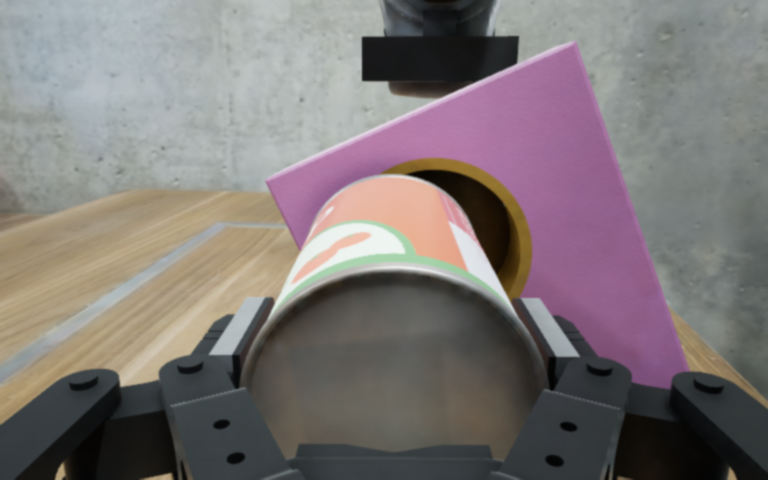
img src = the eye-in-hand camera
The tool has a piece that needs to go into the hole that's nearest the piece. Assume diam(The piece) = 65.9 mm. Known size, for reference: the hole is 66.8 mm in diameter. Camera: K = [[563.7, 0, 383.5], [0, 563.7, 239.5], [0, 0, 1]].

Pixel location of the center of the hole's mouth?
(433, 255)
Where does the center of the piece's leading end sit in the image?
(391, 259)
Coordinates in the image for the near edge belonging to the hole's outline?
(442, 170)
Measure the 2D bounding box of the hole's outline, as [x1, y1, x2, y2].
[348, 169, 519, 333]
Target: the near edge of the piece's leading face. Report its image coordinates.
(399, 174)
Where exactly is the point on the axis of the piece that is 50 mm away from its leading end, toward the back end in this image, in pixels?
(392, 313)
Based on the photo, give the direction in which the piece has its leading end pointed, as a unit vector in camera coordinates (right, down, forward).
[0.01, -0.29, 0.96]
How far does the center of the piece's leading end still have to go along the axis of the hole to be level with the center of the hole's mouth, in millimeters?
5 mm
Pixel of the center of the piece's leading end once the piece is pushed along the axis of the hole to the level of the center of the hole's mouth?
(392, 255)
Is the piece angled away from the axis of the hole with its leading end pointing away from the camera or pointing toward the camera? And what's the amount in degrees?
toward, 1°
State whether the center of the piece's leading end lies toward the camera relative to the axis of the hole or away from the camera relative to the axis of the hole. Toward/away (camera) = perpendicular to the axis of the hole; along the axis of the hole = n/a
away
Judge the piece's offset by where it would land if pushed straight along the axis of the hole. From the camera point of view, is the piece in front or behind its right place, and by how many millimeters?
Behind, 2 mm
